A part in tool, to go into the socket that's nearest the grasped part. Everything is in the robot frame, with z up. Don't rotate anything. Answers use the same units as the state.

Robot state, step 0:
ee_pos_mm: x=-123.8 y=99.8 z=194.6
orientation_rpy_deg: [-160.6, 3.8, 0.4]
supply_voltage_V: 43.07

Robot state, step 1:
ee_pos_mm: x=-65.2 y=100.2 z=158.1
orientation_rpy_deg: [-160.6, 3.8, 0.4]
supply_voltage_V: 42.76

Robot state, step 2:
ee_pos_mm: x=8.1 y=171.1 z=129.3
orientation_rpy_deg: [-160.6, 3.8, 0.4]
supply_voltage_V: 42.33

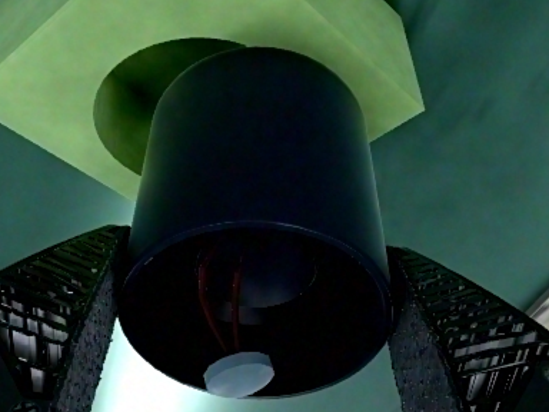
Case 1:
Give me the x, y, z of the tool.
x=8.1 y=171.1 z=129.3

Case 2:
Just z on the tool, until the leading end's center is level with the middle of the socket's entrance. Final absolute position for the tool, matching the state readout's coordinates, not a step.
x=8.1 y=171.1 z=124.3

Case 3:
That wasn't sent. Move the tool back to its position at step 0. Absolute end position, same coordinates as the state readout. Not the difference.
x=-123.8 y=99.8 z=194.6
